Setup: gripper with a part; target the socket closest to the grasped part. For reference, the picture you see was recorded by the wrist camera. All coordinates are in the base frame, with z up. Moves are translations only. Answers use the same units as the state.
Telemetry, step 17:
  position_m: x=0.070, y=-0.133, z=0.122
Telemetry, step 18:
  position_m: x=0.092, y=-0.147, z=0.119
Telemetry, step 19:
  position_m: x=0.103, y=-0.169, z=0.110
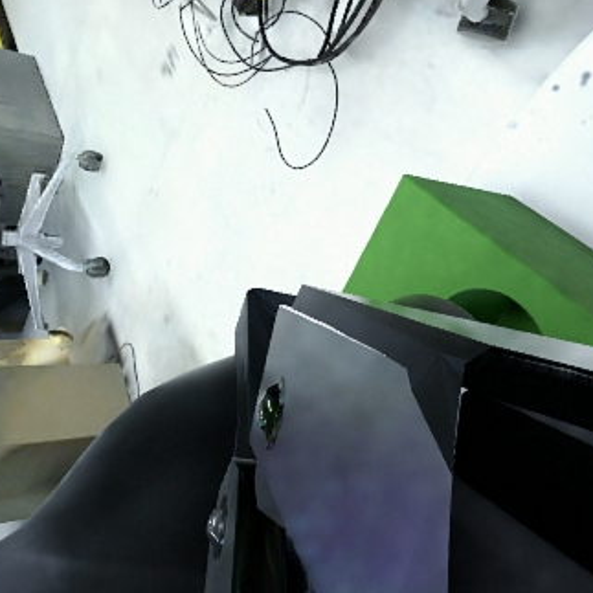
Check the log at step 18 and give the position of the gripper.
x=0.092, y=-0.147, z=0.119
